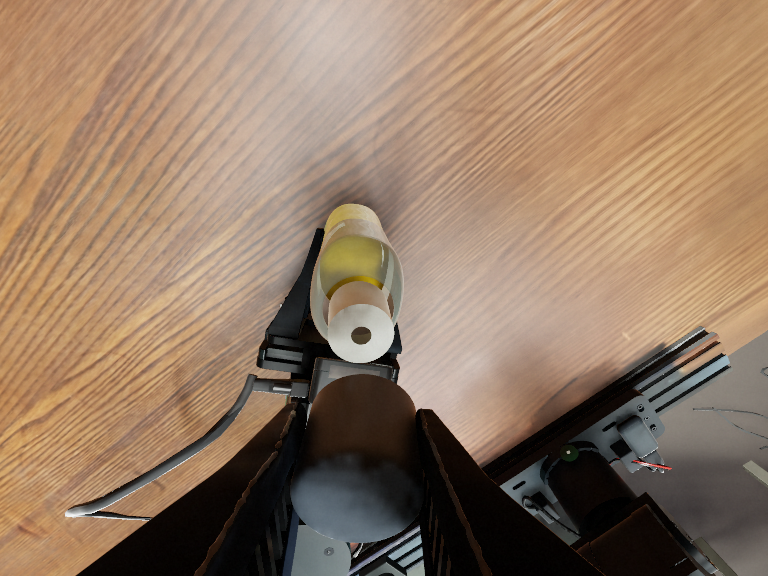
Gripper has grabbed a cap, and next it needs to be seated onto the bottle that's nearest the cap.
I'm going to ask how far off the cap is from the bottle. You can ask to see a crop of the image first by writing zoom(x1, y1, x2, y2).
zoom(230, 200, 570, 540)
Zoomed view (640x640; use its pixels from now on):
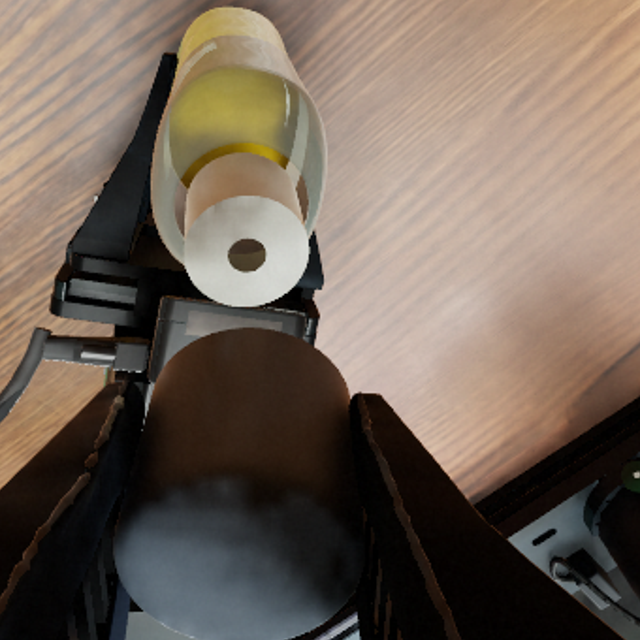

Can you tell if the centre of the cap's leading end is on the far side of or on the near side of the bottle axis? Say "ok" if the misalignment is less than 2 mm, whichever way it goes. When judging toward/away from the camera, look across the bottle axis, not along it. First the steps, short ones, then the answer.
Leading end at (251, 412), bottle at (247, 255)
Gap along the axis ≈ 35.1 mm
Pushed straight on, it lands at (242, 293)
Its miss has a component of 37.2 px to the far side
Scale that way ≈ 4.16 px/mm
Offset = 37.2 / 4.16 = 8.9 mm
Final answer: Far side

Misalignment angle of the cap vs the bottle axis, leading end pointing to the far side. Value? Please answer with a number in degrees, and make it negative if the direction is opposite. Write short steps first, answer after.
If it were straight, the cap would be seen about 42° from end-on
It's seen about 42° from end-on
Its tail end leans 42 - 42 = 0°
Final answer: 0

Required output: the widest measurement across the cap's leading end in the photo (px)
200 px

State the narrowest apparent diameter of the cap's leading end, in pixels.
159 px

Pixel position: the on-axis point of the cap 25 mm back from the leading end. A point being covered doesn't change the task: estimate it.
(239, 557)

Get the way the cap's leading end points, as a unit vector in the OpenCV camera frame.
[0.00, -0.36, 0.93]

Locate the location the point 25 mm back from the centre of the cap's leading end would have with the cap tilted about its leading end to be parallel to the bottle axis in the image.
(262, 557)
